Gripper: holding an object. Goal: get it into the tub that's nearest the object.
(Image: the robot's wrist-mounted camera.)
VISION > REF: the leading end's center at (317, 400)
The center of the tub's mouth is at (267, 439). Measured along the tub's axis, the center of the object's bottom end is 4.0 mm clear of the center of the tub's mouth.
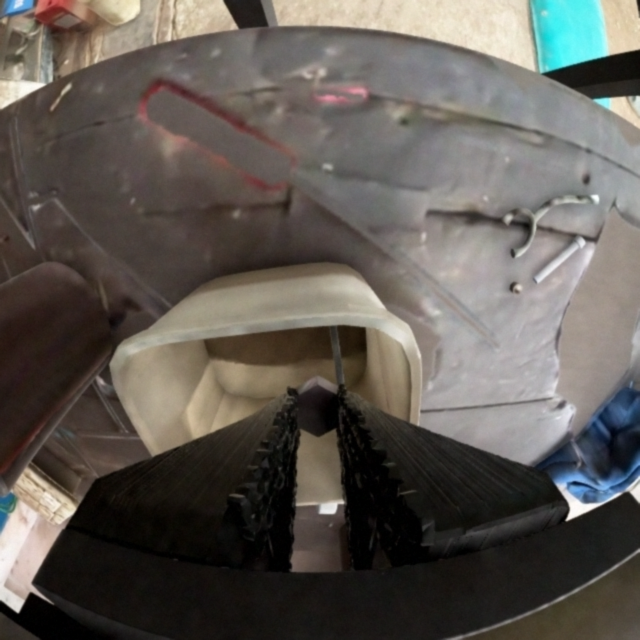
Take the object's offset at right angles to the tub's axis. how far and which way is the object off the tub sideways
16.8 mm right
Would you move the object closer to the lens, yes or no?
No
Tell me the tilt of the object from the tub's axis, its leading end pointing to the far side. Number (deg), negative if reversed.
17.7
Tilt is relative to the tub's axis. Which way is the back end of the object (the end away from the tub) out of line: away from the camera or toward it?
Toward it
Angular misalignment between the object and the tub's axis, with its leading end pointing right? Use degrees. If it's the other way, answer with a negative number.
1.9
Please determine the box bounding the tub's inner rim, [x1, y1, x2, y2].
[102, 314, 413, 500]
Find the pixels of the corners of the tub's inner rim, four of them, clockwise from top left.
(102, 349), (413, 314), (402, 489), (188, 500)
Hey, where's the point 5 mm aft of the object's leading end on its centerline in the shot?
(317, 406)
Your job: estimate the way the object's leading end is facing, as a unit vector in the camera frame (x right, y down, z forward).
[-0.02, -0.14, 0.99]
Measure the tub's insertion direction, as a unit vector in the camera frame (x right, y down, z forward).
[-0.02, -0.43, 0.90]
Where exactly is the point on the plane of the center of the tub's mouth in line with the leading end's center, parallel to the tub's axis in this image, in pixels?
(317, 393)
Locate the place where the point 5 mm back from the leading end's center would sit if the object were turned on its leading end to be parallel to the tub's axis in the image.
(317, 410)
